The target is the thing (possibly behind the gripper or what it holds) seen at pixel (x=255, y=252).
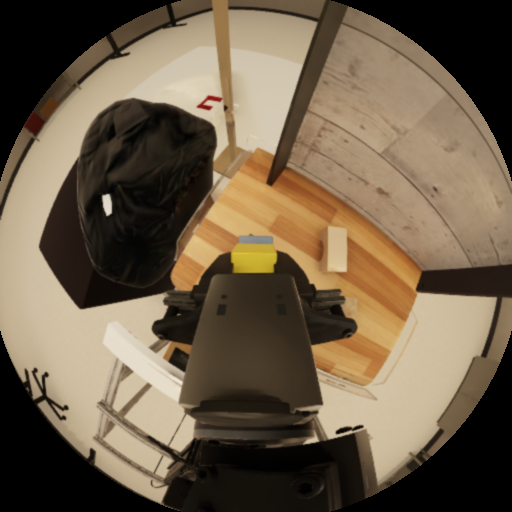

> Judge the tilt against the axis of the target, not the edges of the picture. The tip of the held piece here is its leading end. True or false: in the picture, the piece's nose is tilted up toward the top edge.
True

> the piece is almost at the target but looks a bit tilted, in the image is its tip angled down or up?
its tip is angled up.

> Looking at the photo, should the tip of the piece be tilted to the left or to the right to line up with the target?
To the left.

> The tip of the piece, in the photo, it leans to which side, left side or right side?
right

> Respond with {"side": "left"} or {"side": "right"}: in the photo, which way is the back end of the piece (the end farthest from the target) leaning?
{"side": "left"}

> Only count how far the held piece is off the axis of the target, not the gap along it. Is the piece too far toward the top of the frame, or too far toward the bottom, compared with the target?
Too far toward the bottom

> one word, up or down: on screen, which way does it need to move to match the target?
up

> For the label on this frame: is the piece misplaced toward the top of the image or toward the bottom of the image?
Bottom
